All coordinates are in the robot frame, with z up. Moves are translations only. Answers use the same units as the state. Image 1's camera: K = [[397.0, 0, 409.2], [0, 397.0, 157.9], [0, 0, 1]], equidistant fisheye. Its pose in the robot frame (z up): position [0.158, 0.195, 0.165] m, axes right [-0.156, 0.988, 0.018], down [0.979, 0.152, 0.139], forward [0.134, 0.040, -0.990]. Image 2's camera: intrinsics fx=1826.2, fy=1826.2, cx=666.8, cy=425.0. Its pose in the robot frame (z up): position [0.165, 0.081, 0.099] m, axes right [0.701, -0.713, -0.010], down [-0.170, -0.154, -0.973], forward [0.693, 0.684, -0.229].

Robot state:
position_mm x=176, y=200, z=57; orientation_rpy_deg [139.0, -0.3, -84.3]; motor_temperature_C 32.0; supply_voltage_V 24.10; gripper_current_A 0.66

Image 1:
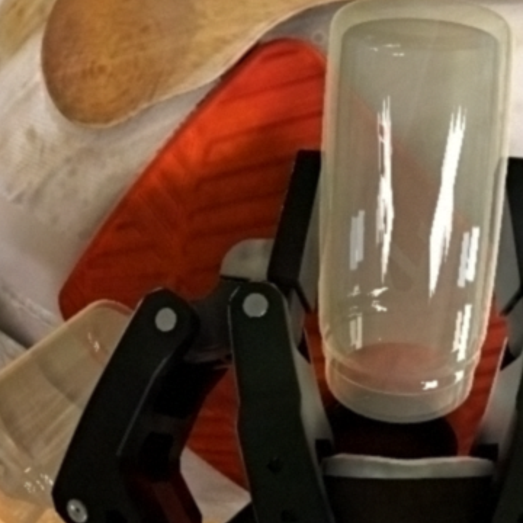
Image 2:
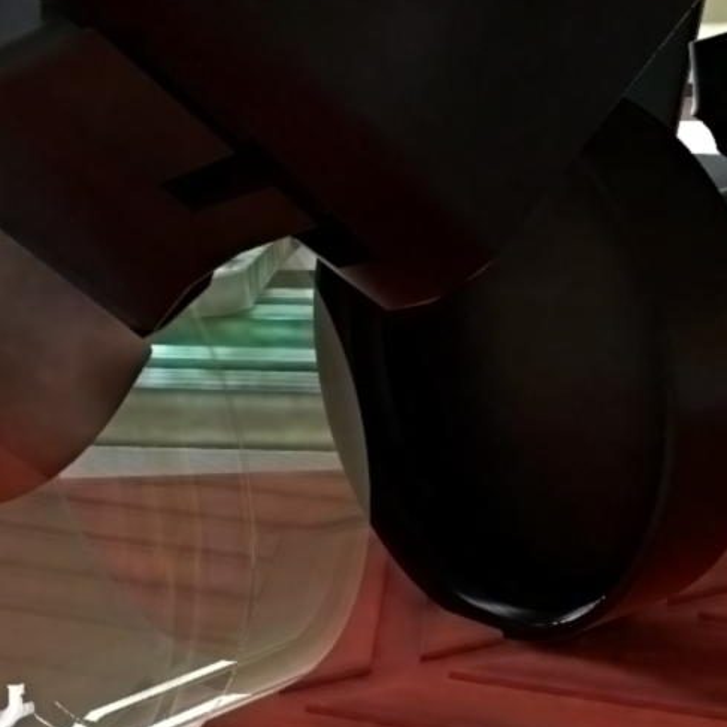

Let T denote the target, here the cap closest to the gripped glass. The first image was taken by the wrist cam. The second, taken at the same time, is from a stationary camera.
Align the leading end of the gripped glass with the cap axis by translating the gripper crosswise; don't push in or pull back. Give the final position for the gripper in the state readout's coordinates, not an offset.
x=176, y=200, z=57
